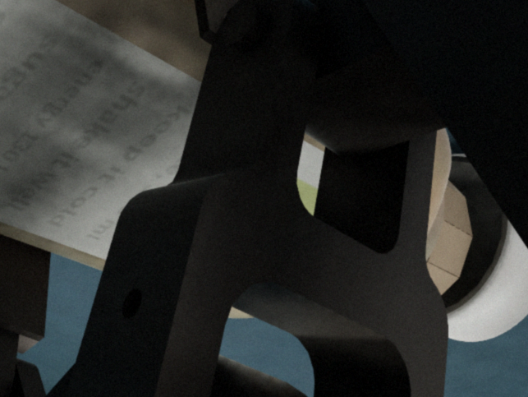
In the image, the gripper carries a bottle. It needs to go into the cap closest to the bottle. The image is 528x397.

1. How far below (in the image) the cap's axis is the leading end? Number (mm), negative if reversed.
4.2
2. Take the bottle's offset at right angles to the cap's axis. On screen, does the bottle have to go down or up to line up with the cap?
Up
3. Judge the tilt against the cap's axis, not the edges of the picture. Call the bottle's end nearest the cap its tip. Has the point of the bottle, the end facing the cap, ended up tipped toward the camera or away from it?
Away from it
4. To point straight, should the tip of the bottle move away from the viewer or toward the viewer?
toward
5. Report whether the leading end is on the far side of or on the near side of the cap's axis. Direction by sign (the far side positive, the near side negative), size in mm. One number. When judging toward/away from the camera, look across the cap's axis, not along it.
3.0
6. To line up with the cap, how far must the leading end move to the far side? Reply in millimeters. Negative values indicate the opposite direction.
-3.0
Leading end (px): (400, 238)
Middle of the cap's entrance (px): (433, 234)
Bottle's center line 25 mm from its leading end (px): (333, 202)
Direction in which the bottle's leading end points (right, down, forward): [0.74, 0.41, 0.53]
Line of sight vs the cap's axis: 47 degrees
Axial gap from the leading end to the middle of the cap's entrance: 5.4 mm
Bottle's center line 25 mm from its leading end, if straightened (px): (319, 196)
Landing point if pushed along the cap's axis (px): (417, 246)
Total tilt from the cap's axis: 11 degrees
